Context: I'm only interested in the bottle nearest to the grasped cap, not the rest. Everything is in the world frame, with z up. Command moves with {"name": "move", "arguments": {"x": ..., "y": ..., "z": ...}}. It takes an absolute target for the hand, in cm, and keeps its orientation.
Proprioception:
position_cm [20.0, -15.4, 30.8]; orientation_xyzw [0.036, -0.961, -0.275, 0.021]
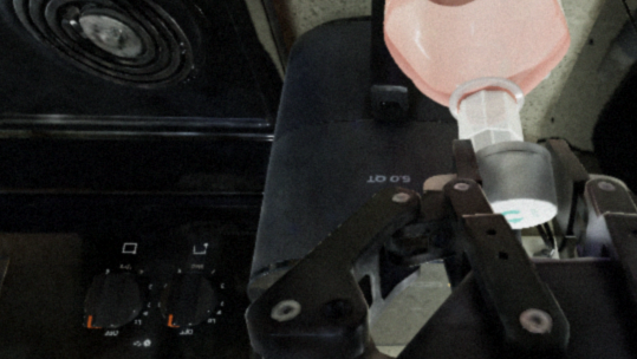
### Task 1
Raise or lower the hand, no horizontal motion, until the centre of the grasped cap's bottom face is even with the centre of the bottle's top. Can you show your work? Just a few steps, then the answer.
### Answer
Now at [20.0, -15.4, 30.8]
Move by [0.0, 0.0, -1.0]
x: 20.0 + 0.0 = 20.0
y: -15.4 + 0.0 = -15.4
z: 30.8 - 1.0 = 29.8
Answer: {"name": "move", "arguments": {"x": 20.0, "y": -15.4, "z": 29.8}}

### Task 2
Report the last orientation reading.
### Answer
[0.036, -0.961, -0.275, 0.021]

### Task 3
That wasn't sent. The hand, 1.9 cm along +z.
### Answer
{"name": "move", "arguments": {"x": 20.0, "y": -15.4, "z": 32.7}}
